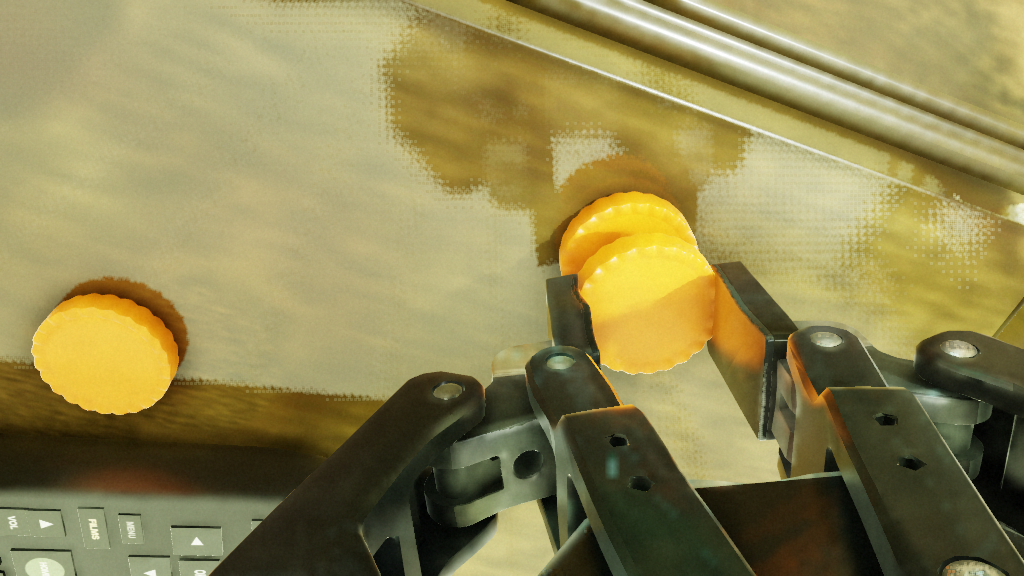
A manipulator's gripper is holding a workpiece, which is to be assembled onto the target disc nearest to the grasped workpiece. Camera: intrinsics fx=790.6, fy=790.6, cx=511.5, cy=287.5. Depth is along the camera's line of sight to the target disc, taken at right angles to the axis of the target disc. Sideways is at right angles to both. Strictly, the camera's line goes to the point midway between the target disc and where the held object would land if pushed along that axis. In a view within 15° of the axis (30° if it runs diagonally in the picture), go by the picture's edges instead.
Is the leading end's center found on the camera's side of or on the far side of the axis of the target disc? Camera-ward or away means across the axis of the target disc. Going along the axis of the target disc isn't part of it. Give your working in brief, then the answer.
Leading end at (642, 297), target disc at (630, 266)
Gap along the axis ≈ 11.1 mm
Pushed straight on, it lands at (633, 272)
Its miss has a component of 6.1 px away from the camera
Scale that way ≈ 3.71 px/mm
Offset = 6.1 / 3.71 = 1.6 mm
Answer: far side

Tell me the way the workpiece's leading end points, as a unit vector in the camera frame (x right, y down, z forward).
[-0.05, -0.49, 0.87]

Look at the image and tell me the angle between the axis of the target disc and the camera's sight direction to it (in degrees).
31°

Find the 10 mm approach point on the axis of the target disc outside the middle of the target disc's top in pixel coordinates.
(638, 289)

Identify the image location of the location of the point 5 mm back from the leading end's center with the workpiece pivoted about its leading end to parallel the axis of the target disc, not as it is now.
(646, 309)
